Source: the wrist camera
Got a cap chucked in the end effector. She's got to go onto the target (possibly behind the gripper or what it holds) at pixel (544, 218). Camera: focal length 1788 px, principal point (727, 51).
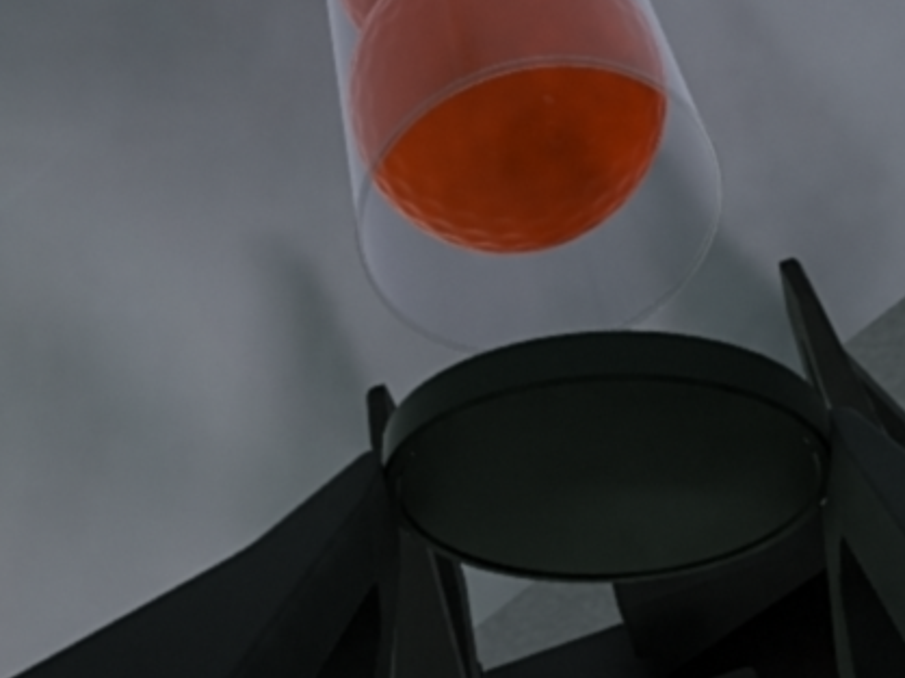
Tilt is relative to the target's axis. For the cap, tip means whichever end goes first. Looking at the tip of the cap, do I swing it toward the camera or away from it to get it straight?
Away

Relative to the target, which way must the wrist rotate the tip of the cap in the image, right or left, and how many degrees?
Left, 13 degrees
